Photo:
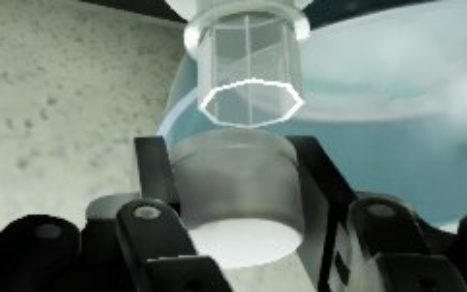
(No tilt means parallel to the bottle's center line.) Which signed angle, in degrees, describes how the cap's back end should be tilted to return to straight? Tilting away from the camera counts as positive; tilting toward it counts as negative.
+3°

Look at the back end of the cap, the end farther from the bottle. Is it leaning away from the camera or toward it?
Toward it

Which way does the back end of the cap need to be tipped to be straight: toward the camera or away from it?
The back end needs to be tipped away from the camera.

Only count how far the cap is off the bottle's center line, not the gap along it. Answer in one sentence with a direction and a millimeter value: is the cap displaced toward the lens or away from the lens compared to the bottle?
It is displaced 7 mm toward the lens.

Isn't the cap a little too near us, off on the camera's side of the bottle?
Yes

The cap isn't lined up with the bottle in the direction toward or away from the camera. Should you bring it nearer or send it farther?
Farther

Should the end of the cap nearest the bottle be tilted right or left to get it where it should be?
right

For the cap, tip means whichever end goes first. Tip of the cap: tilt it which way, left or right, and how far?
3° to the right

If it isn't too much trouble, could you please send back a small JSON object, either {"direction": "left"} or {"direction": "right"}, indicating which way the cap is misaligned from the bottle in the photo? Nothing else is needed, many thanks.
{"direction": "left"}

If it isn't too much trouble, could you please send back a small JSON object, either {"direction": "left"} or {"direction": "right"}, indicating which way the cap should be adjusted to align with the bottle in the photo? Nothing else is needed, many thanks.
{"direction": "right"}
